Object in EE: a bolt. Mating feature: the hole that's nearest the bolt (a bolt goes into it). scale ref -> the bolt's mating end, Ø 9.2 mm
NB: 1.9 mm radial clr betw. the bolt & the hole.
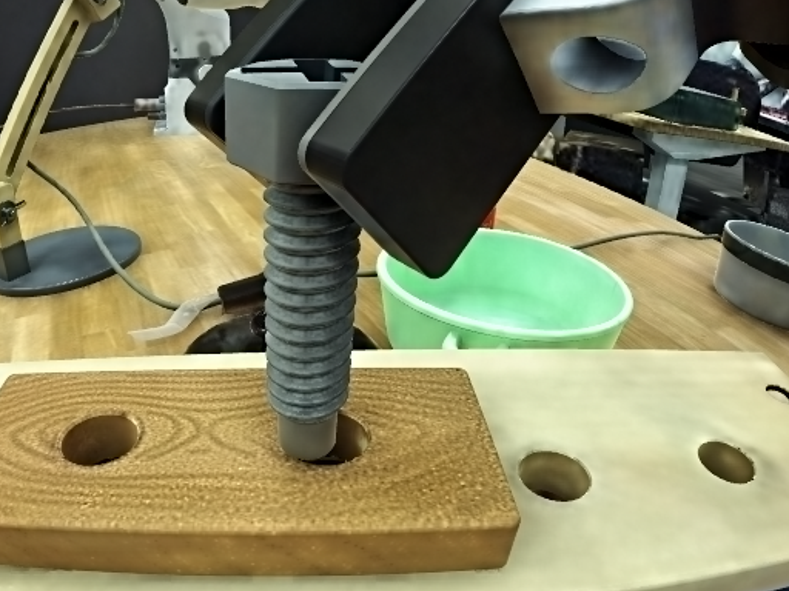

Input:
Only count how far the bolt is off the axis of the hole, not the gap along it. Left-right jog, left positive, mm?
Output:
-2.9 mm
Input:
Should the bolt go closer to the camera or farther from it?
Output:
Farther
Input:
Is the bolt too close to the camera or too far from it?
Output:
Too close
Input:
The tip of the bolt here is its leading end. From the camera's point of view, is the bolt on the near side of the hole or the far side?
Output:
The near side.
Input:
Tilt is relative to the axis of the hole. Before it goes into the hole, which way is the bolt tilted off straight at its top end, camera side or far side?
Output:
Camera side
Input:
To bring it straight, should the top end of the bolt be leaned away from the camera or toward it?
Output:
Lean it 5 degrees away from the camera.
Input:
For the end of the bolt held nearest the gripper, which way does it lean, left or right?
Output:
right
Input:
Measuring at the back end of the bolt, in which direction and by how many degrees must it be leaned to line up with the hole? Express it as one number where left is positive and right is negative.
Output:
+2°
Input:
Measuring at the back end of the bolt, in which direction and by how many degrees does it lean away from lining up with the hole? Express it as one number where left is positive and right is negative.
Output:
-2°
